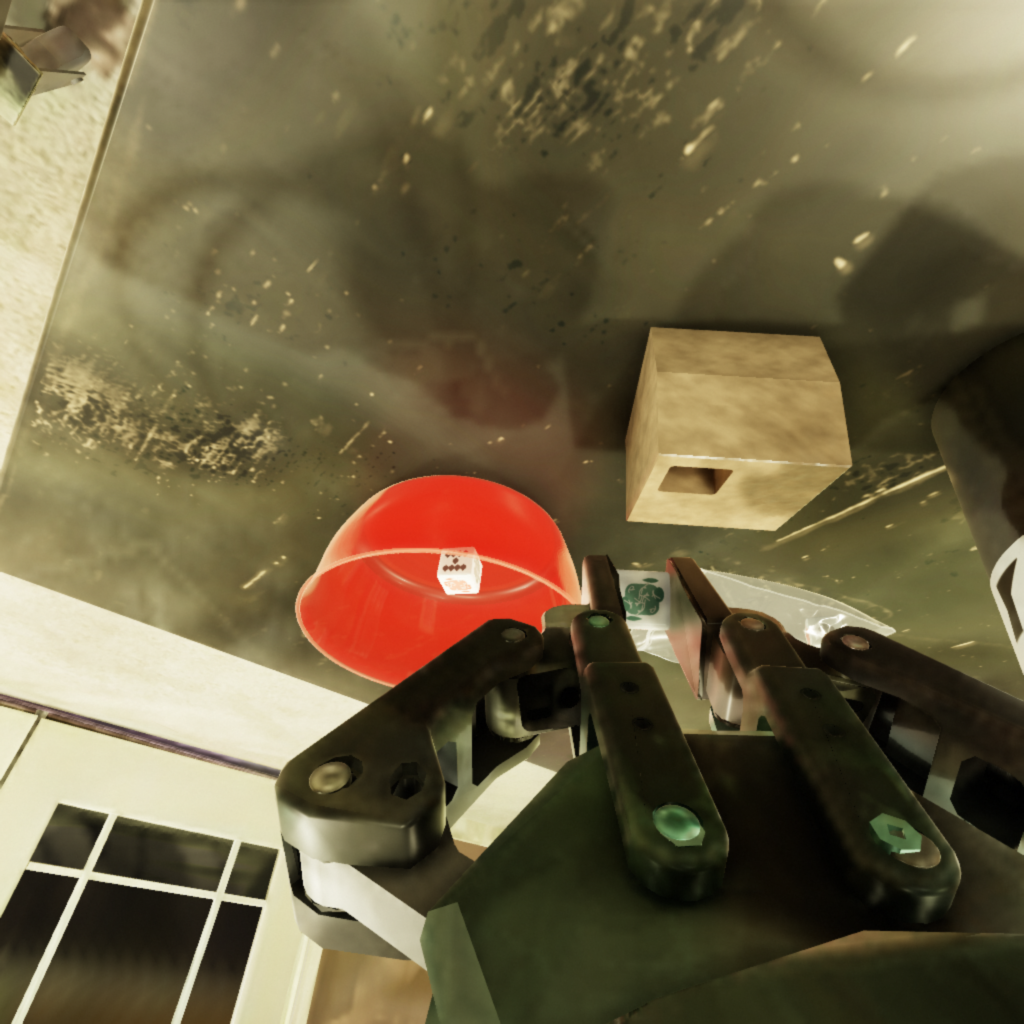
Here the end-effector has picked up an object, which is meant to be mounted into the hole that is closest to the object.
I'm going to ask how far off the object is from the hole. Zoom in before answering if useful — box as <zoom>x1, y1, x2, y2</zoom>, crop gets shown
<zoom>480, 410, 740, 670</zoom>
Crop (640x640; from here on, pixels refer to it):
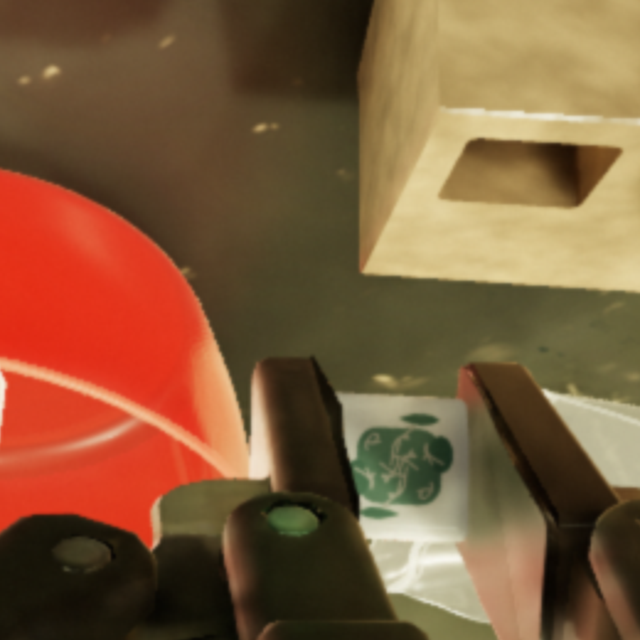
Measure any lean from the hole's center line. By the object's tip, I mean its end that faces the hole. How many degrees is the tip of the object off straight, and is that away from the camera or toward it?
11°, toward the camera
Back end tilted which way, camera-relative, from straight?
Away from the camera.
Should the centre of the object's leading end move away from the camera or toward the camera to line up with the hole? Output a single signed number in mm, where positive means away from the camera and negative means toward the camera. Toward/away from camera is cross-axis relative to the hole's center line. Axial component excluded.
-4.5
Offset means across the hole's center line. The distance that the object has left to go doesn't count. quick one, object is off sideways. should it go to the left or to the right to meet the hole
to the right
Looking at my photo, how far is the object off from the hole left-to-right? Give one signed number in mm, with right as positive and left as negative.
-16.6 mm
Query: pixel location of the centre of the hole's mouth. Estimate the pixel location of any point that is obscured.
(526, 174)
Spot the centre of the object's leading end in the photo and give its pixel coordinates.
(385, 401)
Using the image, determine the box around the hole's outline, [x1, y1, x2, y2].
[435, 137, 626, 209]
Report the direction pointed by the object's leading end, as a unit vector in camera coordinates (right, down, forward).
[0.05, -0.98, 0.19]
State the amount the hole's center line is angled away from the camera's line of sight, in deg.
65°
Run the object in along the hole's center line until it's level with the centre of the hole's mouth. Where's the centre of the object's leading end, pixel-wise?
(384, 195)
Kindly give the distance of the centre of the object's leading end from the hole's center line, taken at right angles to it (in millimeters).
17.2 mm
